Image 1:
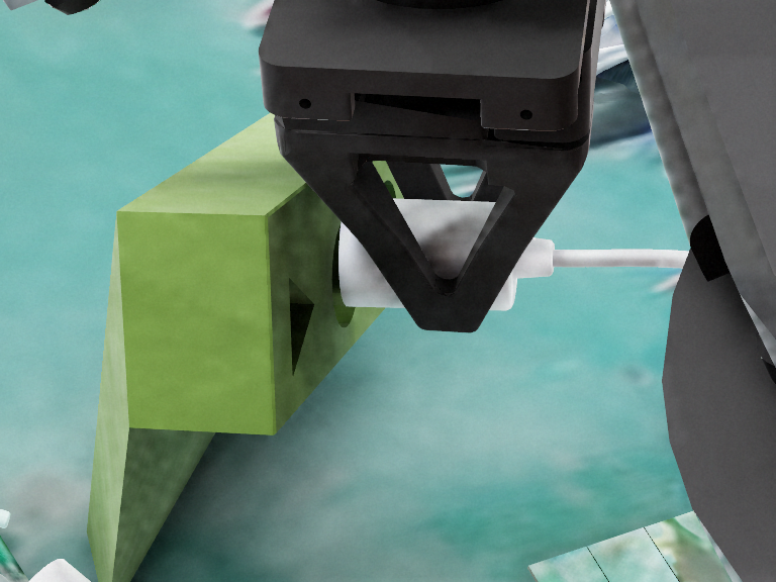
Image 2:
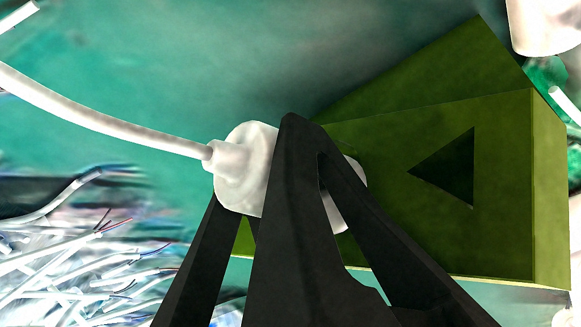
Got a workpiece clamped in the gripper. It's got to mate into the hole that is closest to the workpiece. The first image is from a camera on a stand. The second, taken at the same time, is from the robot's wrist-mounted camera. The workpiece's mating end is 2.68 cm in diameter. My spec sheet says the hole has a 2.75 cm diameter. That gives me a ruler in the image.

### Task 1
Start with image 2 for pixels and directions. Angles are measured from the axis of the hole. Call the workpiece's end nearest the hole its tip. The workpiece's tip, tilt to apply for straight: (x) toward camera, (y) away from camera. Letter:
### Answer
y
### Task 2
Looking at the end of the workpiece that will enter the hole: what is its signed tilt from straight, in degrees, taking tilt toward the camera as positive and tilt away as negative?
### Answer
5°
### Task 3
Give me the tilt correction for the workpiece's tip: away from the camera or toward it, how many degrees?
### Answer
Away from the camera, 5°
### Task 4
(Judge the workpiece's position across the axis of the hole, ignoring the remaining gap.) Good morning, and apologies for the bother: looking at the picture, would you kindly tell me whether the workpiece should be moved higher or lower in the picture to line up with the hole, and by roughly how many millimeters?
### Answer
Higher, by 4.8 mm
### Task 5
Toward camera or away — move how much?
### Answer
7.2 mm away from the camera.
